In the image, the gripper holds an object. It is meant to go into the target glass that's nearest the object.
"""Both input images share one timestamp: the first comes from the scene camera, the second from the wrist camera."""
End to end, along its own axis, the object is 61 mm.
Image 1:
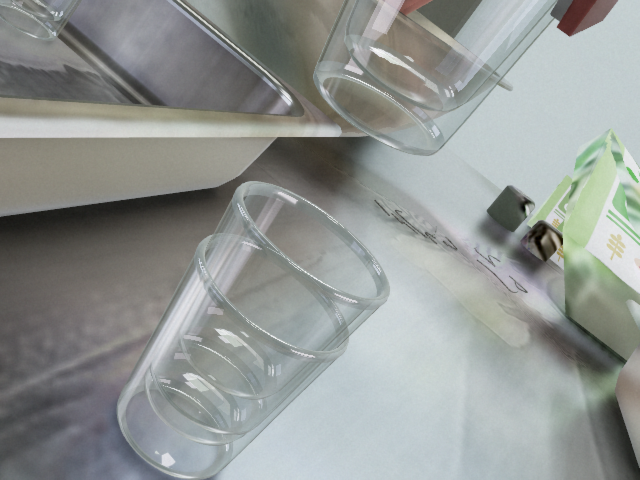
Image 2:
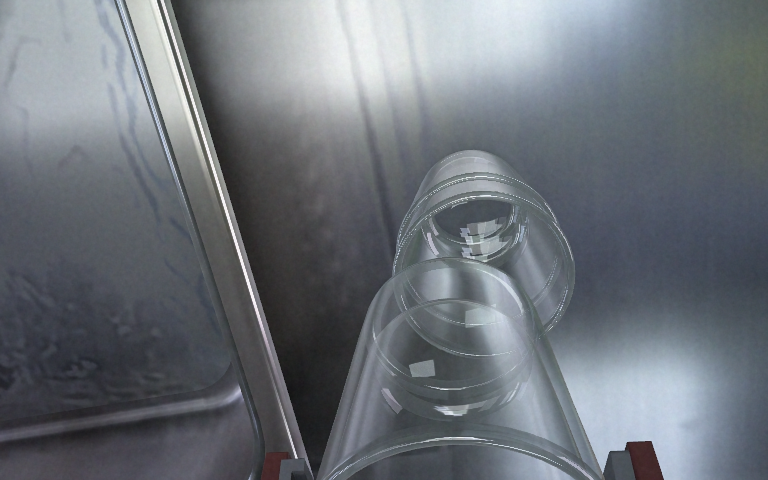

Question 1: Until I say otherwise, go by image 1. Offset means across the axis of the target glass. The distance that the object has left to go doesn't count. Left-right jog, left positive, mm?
-7 mm

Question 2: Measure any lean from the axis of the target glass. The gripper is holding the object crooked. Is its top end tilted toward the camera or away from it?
toward

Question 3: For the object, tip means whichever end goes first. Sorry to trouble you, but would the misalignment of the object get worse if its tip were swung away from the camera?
Yes

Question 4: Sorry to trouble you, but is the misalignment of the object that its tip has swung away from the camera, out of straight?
Yes

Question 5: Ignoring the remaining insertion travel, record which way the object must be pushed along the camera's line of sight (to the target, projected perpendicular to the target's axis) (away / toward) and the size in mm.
Toward, 8 mm

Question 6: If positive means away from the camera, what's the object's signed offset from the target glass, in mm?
+8 mm

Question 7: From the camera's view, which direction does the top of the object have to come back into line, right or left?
Right
